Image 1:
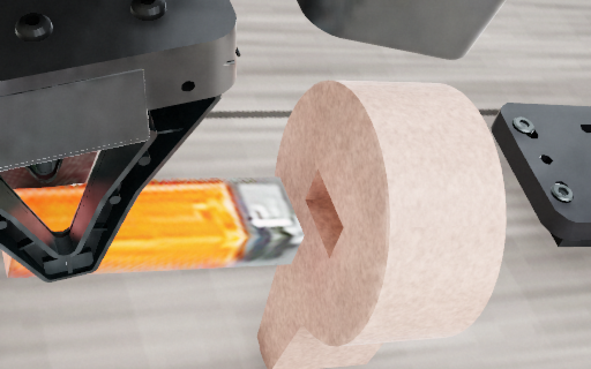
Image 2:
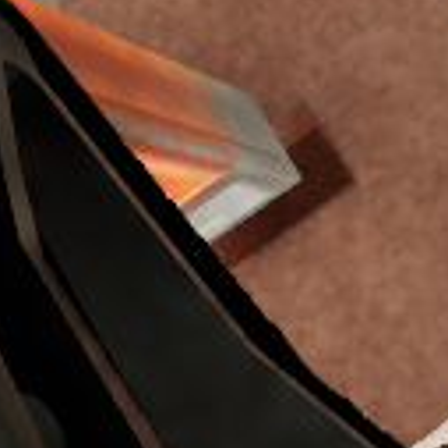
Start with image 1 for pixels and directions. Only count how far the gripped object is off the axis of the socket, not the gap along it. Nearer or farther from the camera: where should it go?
farther
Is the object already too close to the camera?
Yes
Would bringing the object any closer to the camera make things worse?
Yes
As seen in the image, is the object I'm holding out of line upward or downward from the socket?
downward
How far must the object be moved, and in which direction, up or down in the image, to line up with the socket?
2 mm up
